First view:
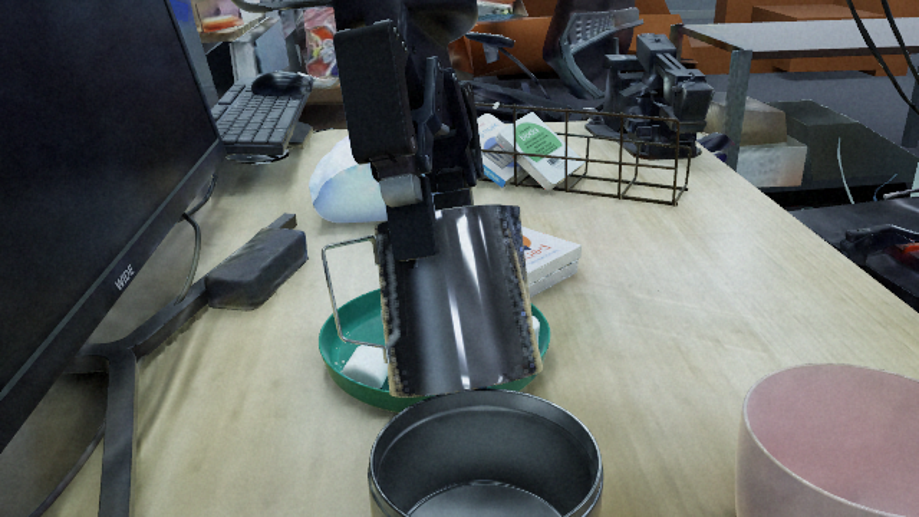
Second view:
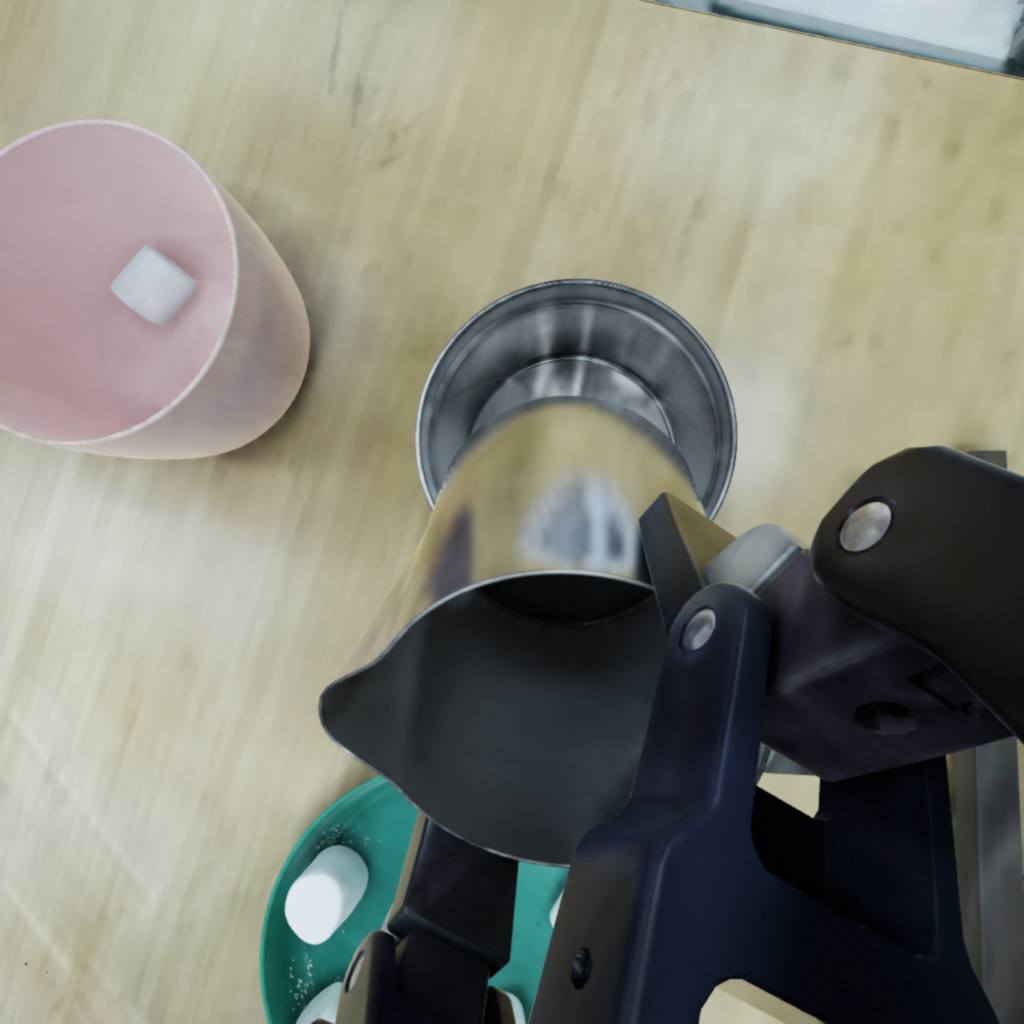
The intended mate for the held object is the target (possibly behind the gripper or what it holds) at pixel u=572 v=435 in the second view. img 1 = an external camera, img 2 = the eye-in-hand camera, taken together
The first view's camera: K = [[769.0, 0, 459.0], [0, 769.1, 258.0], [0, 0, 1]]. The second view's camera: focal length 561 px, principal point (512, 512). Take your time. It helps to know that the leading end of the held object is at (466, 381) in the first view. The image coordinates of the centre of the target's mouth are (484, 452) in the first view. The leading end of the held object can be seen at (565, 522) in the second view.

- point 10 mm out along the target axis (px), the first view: (484, 436)
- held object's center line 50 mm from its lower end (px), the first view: (450, 285)
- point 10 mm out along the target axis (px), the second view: (573, 430)
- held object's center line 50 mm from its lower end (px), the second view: (564, 618)
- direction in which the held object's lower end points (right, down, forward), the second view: [0.09, -0.43, 0.90]
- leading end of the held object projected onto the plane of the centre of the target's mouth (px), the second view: (564, 524)
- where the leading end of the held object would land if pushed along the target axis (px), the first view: (467, 416)
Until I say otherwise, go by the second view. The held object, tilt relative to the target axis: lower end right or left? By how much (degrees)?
right, 1°
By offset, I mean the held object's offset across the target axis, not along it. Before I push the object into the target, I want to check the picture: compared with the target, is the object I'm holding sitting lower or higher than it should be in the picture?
lower
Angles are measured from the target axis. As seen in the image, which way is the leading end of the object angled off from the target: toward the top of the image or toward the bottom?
top
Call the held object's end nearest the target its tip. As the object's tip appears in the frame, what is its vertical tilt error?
Tip tilted up
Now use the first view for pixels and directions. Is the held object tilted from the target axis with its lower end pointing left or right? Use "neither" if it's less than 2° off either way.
right
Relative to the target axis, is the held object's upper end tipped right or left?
left
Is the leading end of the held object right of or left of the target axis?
left
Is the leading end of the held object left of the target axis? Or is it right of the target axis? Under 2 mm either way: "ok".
left
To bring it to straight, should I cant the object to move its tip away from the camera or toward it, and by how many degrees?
Tip away from the camera, 27°
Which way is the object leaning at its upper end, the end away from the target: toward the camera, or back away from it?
Back away from it
